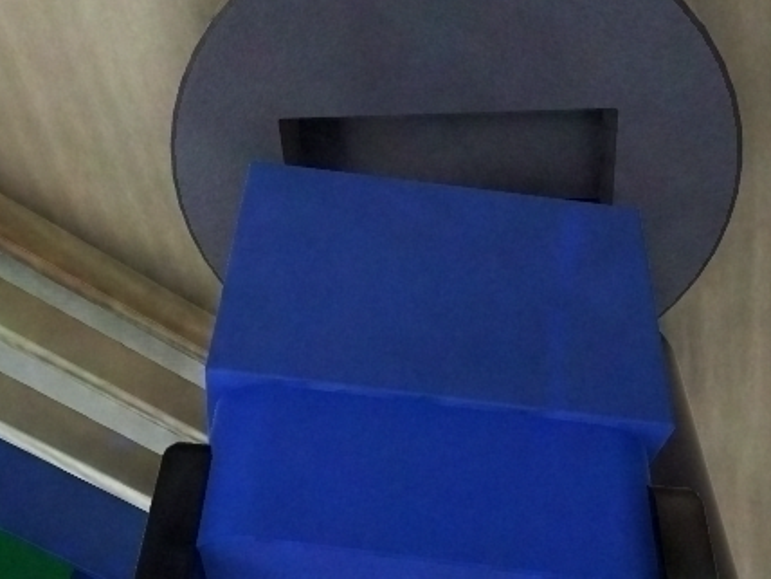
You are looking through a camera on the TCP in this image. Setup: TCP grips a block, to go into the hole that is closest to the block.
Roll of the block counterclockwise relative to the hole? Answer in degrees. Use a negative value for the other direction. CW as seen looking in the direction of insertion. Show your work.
Across its leading end, its midline runs from (248, 222) to (613, 267)
Matched to the hole, that would run from (251, 245) to (620, 244)
So it's rolled about 11° clockwise
Answer: -11

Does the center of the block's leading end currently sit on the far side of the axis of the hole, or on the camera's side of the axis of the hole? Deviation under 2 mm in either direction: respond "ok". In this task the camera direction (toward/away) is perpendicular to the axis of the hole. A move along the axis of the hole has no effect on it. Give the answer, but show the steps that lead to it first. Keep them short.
Leading end at (431, 244), hole at (447, 185)
Gap along the axis ≈ 27.5 mm
Pushed straight in, it lands at (434, 159)
Its miss has a component of 25.2 px towards the camera
Scale that way ≈ 4.3 px/mm
Offset = 25.2 / 4.3 = 5.9 mm
Answer: Camera's side

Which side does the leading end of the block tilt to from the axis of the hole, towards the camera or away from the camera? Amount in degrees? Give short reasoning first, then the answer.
Leading end at (431, 244)
50 mm back along its center line: (421, 539)
If it were straight, that would be at (422, 485)
The difference has a component of 64.3 px away from the camera
At about 5.1 px/mm, that's 64.3 / 5.1 = 12.6 mm
Its tail end leans asin(12.6 / 50) = 15° that way, so its leading end points towards the camera
Answer: Towards, 15°

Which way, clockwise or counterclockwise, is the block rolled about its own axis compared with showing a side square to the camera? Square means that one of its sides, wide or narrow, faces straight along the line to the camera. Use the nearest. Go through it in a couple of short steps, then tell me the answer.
Across its leading end, its midline runs from (248, 222) to (613, 267)
Square to the camera, that would run from (249, 236) to (618, 252)
So it's rolled about 7° clockwise
Answer: Clockwise

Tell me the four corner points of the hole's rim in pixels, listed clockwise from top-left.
(277, 118), (618, 107), (609, 248), (297, 253)

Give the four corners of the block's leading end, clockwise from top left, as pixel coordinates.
(249, 160), (641, 208), (589, 317), (247, 275)

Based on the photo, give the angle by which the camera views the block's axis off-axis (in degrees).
51°

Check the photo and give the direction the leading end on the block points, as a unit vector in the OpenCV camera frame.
[0.08, -0.71, 0.70]

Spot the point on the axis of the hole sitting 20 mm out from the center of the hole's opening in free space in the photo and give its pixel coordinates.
(446, 246)
